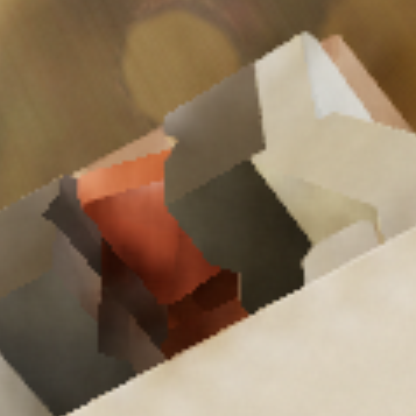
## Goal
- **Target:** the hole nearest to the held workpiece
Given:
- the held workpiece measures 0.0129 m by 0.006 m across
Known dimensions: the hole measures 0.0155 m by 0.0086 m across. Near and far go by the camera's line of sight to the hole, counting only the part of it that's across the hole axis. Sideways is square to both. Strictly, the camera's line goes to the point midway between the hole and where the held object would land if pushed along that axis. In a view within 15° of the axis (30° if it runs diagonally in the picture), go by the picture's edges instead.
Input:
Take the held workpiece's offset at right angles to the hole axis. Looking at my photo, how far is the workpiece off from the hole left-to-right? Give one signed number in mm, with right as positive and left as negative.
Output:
+1 mm

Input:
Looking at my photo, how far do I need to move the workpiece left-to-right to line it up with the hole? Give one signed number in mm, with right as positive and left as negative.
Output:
-1 mm

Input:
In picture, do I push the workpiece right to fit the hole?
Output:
No

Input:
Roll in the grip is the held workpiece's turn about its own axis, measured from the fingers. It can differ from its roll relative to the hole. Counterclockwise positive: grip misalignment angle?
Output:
+5°

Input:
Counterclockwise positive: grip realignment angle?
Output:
-5°

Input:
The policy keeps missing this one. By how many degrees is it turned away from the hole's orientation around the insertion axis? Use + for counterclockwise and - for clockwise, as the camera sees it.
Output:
15°

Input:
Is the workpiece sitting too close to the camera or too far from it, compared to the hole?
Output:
Too close
